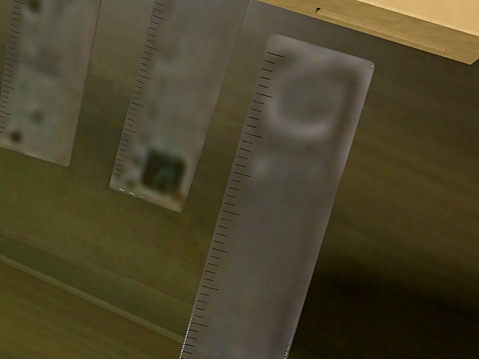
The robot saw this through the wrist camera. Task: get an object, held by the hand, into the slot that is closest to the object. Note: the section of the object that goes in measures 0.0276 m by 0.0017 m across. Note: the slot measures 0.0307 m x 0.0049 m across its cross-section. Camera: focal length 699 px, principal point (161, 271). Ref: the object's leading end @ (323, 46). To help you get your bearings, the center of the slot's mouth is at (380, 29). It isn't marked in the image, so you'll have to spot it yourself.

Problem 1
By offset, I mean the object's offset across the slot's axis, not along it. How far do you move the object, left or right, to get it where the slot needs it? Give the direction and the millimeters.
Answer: 11.2 mm right
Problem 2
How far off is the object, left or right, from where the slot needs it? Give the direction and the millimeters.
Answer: 11.2 mm left
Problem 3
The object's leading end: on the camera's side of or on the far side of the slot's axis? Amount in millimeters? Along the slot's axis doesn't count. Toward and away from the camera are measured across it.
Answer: 11.3 mm to the far side
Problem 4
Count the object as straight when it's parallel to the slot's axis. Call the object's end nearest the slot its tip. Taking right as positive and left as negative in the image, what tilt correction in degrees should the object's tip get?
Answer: 4°
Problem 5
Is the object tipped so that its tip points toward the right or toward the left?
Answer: Its tip points toward the left.
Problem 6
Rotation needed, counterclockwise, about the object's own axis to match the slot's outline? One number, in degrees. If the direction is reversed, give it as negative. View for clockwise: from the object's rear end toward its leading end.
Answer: 11
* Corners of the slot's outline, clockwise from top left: (316, 7), (450, 47), (445, 51), (315, 12)
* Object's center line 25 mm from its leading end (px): (294, 146)
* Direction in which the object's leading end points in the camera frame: [0.26, -0.95, -0.15]
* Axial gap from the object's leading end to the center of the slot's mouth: 4.8 mm
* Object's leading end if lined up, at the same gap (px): (373, 50)
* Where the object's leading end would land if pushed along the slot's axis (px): (330, 27)
